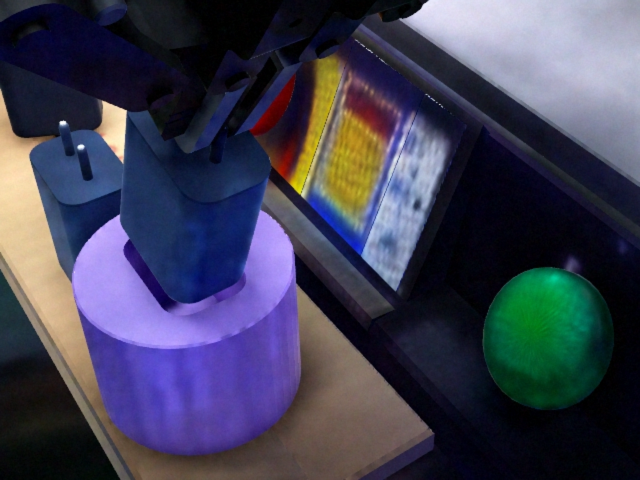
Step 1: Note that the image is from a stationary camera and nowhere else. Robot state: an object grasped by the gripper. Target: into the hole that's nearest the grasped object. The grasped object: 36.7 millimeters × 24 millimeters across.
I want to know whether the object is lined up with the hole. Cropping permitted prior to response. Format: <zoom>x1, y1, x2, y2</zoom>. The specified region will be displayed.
<zoom>0, 0, 350, 350</zoom>
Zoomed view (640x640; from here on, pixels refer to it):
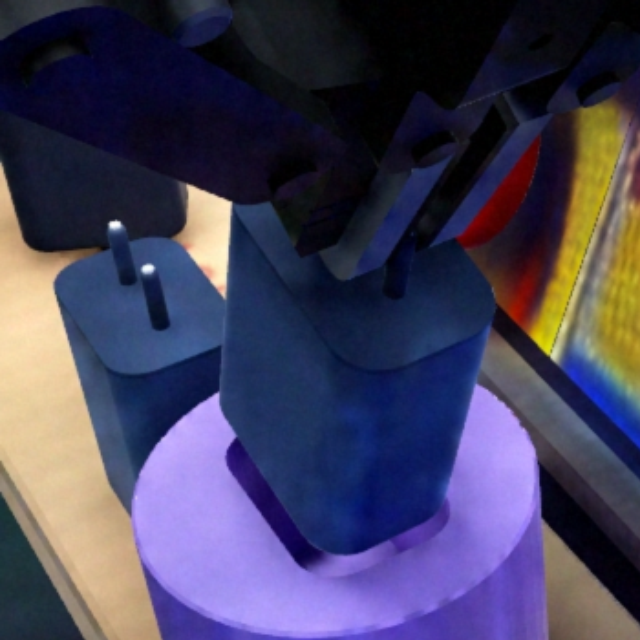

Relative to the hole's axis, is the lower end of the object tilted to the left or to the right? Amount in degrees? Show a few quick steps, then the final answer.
Lower end at [331, 447]
30 mm back along its center line: [350, 329]
If it were straight, that would be at [306, 290]
The difference has a component of 37.1 px to the right
At about 7.25 px/mm, that's 37.1 / 7.25 = 5.1 mm
Its top leans asin(5.1 / 30) = 10° that way, so its lower end points to the left
Final answer: Left, 10°

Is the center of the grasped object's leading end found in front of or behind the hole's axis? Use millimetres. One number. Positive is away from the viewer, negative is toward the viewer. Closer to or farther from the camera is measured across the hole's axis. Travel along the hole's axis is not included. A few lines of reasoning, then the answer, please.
Lower end at [331, 447], hole at [336, 482]
Gap along the axis ≈ 7.4 mm
Pushed straight in, it lands at [337, 483]
Its miss has a component of 1.4 px toward the viewer
Scale that way ≈ 4.41 px/mm
Offset = 1.4 / 4.41 = 0.3 mm
Final answer: -0.3

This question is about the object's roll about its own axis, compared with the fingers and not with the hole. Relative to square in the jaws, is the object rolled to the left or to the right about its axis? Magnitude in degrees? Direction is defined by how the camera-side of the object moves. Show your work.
Across its lower end, its midline runs from [261, 479] to [399, 417]
Square in the fingers, that would run from [261, 478] to [399, 418]
So it's rolled about 0°
Final answer: 0°

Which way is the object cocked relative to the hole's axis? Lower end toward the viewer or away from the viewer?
Away

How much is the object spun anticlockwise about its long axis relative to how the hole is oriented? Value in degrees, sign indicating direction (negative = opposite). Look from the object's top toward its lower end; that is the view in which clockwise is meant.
4

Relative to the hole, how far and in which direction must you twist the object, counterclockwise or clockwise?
Twist it 4° clockwise.
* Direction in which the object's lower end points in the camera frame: [-0.20, 0.55, 0.81]
